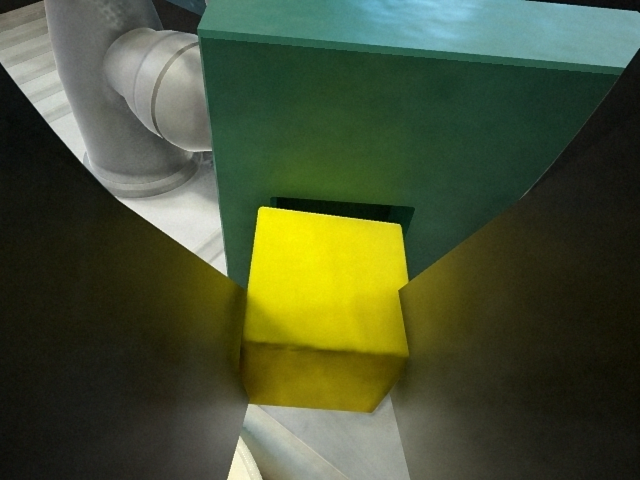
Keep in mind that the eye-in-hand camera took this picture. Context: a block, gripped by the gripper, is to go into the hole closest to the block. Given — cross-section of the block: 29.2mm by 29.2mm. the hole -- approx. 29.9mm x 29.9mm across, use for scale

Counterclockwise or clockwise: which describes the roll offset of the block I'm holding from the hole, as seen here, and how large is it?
Clockwise, 5°.

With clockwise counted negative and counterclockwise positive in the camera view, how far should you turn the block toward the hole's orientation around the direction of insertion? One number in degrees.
+5°

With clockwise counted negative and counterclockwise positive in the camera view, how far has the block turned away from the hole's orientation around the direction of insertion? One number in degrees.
-5°

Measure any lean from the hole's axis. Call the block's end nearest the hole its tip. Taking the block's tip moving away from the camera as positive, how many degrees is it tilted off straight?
-2°

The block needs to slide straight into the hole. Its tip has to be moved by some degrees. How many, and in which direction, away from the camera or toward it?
2 degrees, away from the camera.

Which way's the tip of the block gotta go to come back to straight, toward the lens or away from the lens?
Away

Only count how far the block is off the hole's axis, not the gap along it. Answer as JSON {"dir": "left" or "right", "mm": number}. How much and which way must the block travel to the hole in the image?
{"dir": "right", "mm": 3.6}

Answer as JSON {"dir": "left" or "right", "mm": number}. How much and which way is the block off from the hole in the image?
{"dir": "left", "mm": 3.6}

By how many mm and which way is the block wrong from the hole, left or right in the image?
3.6 mm left

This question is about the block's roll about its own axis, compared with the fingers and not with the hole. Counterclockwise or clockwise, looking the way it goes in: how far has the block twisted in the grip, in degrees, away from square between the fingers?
clockwise, 10 degrees
